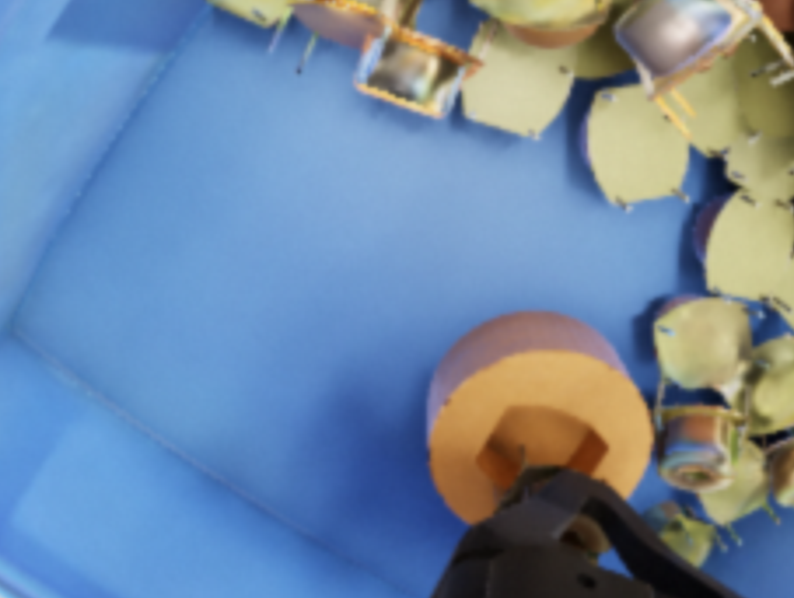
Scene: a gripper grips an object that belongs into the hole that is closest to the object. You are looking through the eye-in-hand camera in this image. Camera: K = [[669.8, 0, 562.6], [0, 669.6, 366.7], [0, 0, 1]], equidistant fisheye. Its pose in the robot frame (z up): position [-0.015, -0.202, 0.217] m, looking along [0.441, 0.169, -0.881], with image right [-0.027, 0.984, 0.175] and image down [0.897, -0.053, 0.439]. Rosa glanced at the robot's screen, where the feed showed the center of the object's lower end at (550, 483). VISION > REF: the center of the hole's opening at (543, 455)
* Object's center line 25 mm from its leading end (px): (563, 537)
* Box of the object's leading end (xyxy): [492, 442, 606, 519]
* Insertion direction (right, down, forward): [-0.17, -0.44, 0.88]
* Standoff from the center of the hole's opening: 2.0 mm
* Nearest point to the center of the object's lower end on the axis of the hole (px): (544, 458)
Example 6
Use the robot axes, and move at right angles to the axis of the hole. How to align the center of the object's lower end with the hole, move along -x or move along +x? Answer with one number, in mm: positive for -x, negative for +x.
+8.8
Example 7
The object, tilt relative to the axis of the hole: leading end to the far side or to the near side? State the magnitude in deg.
Far side, 1°
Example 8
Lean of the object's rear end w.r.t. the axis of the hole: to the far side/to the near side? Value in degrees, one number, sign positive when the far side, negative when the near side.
-1
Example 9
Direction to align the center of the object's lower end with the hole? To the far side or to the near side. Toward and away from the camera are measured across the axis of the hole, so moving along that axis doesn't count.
Near side
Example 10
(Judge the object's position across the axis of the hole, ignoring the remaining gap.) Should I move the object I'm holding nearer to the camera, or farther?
I should move it nearer.
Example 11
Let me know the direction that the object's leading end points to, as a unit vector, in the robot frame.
[0.01, 0.02, -1.00]
